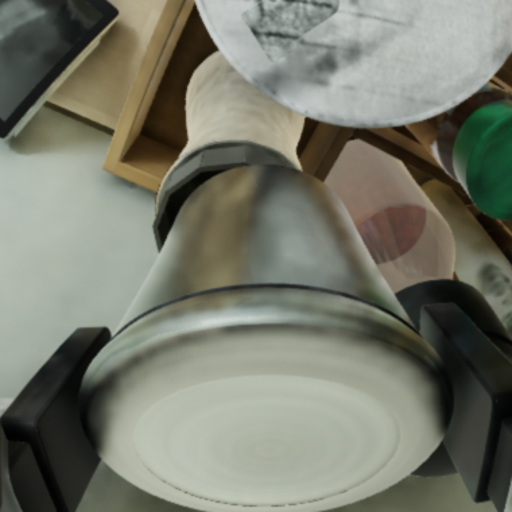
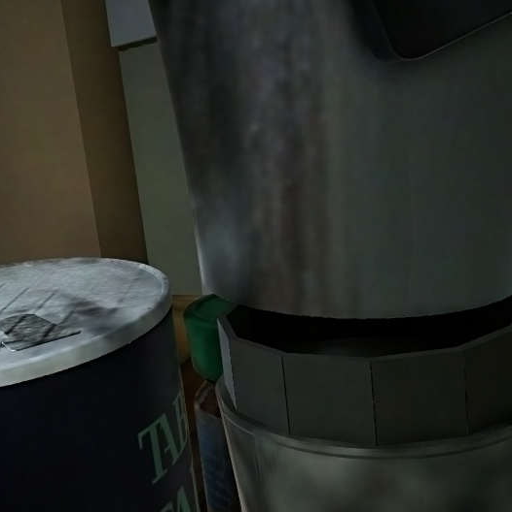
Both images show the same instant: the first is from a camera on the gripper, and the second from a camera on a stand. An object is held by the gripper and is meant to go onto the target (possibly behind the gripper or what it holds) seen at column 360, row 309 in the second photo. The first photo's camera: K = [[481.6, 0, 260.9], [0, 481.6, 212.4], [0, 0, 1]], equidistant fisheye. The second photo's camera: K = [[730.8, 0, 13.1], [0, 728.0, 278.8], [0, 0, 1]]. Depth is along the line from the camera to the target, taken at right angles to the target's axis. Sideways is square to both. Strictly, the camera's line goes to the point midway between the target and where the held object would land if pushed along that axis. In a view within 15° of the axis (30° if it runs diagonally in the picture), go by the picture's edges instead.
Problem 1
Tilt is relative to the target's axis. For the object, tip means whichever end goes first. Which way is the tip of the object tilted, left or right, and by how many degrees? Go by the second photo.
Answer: Left, 4 degrees

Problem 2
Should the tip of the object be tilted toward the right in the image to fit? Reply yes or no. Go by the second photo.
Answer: yes

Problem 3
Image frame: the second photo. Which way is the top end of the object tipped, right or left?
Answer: It's tipped right.

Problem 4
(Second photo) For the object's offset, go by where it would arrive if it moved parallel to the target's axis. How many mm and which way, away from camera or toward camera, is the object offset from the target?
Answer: 8.0 mm away from the camera.

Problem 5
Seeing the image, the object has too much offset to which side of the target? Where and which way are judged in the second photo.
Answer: The left
